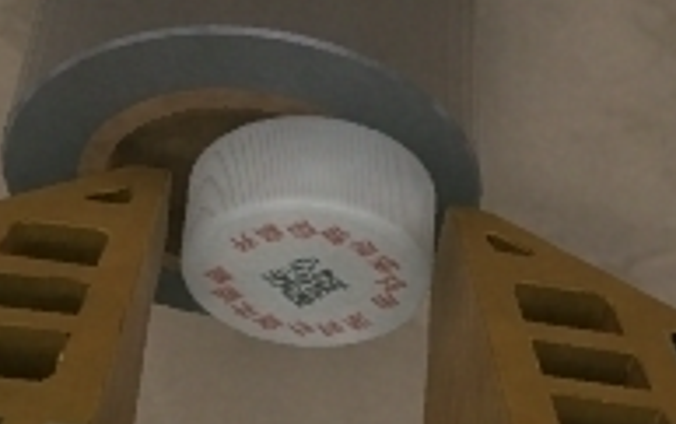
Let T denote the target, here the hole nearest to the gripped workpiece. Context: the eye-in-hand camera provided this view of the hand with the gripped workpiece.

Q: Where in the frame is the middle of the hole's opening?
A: (239, 194)

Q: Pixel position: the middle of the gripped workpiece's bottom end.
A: (311, 196)

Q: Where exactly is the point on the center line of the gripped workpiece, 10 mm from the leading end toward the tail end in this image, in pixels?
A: (306, 262)

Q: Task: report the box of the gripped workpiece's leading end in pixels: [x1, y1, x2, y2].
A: [190, 114, 435, 267]

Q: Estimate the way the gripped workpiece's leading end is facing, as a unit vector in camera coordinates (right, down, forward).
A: [0.09, -0.76, 0.65]

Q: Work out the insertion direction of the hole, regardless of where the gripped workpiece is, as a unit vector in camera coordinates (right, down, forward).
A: [0.08, -0.78, 0.62]

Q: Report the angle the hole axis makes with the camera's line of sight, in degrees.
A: 54°

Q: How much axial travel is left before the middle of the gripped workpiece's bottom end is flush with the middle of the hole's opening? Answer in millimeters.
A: 1 mm

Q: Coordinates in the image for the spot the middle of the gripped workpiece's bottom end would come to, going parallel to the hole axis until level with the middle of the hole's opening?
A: (311, 193)

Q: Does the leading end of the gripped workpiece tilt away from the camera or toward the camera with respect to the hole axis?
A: away

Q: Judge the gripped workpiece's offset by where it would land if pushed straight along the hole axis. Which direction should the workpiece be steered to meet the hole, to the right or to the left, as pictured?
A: It should be steered to the left.

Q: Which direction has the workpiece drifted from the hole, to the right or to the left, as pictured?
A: It has drifted to the right.

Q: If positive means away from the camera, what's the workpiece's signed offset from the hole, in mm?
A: -2 mm
